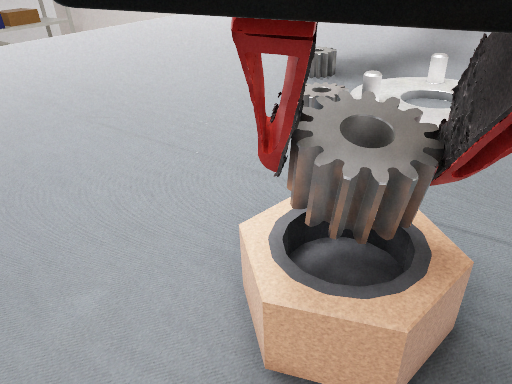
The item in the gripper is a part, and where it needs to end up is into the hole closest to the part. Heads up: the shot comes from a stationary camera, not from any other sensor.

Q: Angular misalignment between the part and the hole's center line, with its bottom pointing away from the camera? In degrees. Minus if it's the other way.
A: 15

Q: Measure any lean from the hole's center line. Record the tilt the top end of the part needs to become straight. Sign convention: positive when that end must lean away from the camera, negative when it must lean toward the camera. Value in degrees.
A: 15°

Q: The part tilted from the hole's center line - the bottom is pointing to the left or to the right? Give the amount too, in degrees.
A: Left, 6°

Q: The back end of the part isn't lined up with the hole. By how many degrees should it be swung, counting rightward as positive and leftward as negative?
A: -6°

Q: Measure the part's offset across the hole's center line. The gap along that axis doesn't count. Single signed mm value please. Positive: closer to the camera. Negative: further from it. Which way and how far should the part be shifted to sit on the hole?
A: 2.7

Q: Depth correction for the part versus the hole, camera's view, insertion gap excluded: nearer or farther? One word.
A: nearer
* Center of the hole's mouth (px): [346, 240]
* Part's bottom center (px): [350, 192]
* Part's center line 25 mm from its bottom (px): [366, 132]
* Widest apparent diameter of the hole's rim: 132 px
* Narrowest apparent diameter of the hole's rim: 78 px
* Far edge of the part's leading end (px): [356, 151]
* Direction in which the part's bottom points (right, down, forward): [-0.01, 0.69, 0.73]
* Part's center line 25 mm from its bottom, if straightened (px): [358, 120]
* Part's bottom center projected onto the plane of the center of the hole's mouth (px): [346, 235]
